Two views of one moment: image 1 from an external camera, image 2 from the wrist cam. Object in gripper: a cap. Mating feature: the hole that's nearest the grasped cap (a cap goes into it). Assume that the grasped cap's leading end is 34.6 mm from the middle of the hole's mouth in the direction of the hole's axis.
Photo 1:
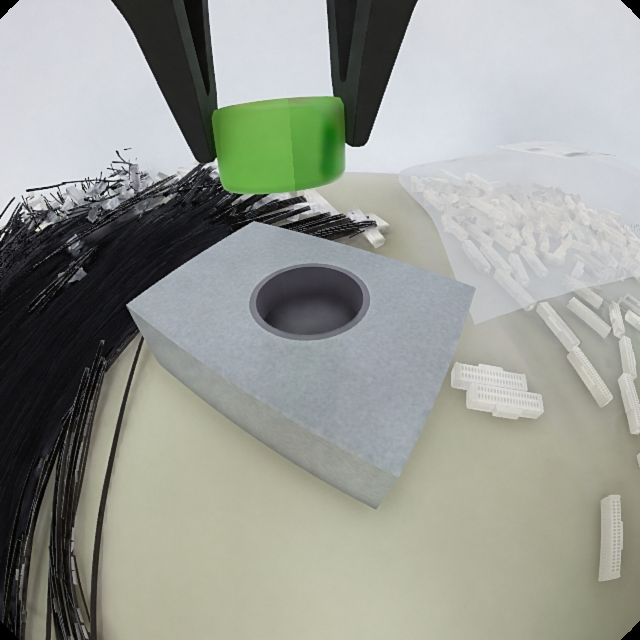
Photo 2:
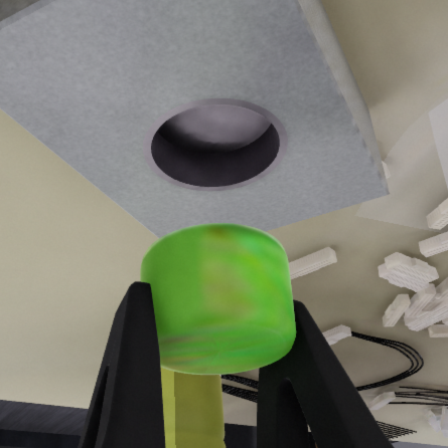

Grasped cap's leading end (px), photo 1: (283, 175)
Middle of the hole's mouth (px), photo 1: (309, 296)
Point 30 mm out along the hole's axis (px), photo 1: (302, 197)
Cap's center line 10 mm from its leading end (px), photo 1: (279, 136)
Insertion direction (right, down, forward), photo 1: [0.03, 0.73, 0.68]
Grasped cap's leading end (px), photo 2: (214, 262)
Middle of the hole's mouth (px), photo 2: (215, 149)
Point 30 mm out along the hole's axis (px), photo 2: (222, 256)
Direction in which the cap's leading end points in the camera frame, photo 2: [-0.05, -0.83, 0.55]
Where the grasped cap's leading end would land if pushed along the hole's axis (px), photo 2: (206, 134)
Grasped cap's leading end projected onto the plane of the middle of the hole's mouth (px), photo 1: (294, 288)
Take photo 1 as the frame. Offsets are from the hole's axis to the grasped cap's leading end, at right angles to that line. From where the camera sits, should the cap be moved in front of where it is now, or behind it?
in front
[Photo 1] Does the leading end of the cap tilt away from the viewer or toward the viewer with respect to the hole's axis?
Toward
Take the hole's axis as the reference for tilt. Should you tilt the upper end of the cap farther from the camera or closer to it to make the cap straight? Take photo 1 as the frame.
closer
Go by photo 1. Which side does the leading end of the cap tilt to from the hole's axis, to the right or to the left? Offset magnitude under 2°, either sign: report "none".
none
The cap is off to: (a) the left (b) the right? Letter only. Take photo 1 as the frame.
a
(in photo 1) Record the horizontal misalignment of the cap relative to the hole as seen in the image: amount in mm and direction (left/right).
4.3 mm left
